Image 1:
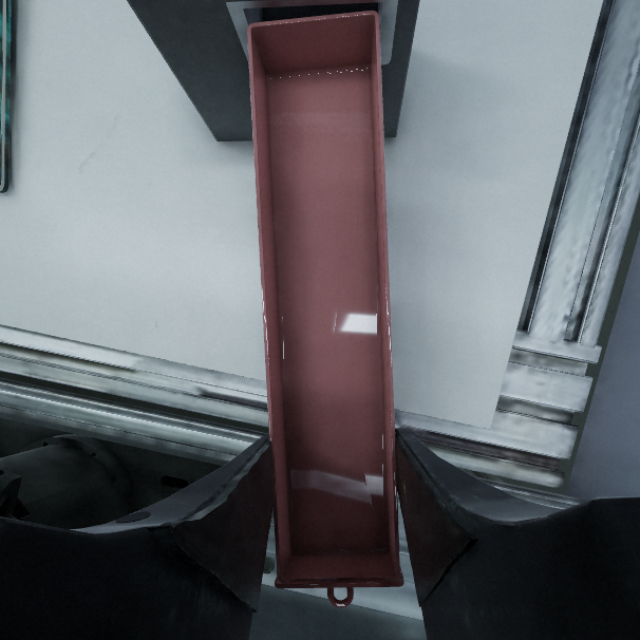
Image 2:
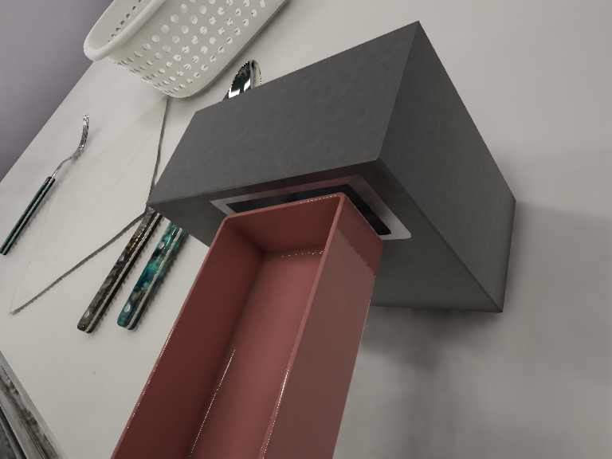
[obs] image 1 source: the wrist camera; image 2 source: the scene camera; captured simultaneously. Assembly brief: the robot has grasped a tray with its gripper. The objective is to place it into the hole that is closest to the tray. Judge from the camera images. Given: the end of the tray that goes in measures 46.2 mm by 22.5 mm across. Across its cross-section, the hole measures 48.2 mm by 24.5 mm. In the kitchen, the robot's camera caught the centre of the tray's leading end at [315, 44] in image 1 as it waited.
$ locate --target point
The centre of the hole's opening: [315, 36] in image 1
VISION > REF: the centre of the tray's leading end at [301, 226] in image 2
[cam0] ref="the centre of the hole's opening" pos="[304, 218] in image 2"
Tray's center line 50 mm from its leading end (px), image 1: [321, 181]
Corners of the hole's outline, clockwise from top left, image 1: [242, 8], [382, 2], [378, 59], [260, 64]
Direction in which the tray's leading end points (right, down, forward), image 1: [-0.05, -1.00, -0.05]
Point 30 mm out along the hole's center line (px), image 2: [271, 311]
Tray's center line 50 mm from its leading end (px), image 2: [241, 395]
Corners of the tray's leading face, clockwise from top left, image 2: [225, 214], [346, 190], [386, 239], [269, 253]
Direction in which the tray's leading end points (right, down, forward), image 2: [0.29, -0.81, 0.51]
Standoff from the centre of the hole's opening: 2.8 mm
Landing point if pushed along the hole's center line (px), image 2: [304, 218]
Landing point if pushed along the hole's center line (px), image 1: [315, 36]
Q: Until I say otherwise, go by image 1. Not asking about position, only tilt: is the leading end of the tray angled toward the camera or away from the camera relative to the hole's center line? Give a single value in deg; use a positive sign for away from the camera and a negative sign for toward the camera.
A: 4
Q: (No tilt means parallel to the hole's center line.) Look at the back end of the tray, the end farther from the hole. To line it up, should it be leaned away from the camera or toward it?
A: Away
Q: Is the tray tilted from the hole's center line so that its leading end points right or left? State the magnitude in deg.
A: Left, 3°
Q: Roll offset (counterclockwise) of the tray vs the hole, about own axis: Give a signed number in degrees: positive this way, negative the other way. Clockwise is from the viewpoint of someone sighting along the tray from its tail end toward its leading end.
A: -1
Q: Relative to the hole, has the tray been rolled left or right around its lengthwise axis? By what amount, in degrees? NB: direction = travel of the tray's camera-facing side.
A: Right, 1°
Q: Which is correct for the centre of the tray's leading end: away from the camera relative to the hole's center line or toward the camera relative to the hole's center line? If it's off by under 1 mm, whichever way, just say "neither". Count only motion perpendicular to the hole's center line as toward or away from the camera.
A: neither
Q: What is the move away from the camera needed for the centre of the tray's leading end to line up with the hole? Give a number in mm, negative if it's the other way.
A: -0.2
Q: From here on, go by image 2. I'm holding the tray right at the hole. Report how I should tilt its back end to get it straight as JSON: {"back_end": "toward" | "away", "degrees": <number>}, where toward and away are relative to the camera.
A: {"back_end": "away", "degrees": 5}
